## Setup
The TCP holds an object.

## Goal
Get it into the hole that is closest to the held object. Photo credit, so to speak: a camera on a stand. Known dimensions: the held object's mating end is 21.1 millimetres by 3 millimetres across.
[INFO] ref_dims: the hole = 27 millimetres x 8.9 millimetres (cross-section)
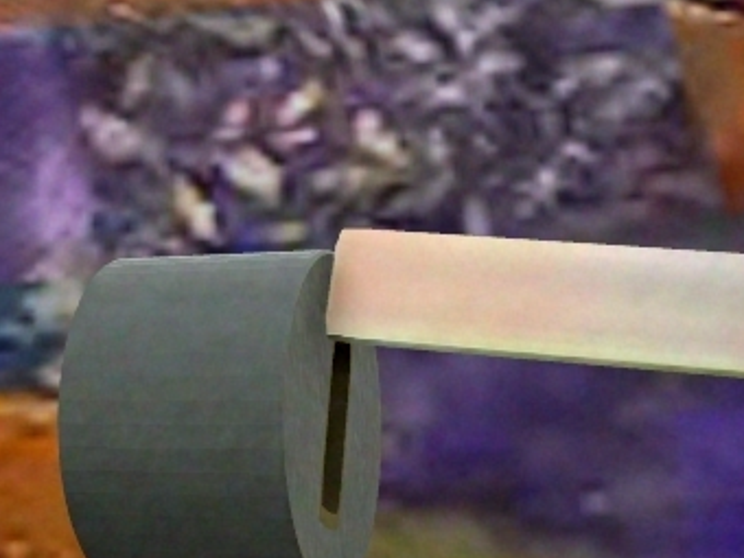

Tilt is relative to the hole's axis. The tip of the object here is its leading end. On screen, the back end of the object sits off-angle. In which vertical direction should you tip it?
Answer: Up

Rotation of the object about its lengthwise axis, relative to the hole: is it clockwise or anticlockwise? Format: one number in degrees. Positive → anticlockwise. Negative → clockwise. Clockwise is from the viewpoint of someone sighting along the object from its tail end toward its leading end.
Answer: -20

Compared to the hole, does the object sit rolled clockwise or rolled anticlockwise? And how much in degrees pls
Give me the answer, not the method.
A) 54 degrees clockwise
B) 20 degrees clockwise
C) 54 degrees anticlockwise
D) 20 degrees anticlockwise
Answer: B

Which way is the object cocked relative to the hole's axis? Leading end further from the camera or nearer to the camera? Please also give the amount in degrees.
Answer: 9 degrees nearer

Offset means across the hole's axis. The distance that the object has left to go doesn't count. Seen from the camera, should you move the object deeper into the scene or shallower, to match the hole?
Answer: Deeper

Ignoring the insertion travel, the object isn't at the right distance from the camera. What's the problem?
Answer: It's too close to the camera.

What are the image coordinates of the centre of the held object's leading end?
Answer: [328, 282]

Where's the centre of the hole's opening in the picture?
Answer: [336, 422]

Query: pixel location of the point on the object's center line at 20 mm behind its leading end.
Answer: [472, 293]

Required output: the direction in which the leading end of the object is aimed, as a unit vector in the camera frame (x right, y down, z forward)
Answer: [-0.95, -0.07, 0.30]

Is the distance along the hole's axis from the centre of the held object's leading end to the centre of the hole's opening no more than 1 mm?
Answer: Yes

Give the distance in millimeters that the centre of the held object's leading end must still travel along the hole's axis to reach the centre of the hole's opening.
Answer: 1.0 mm

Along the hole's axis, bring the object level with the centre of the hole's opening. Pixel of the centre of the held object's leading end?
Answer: [322, 282]
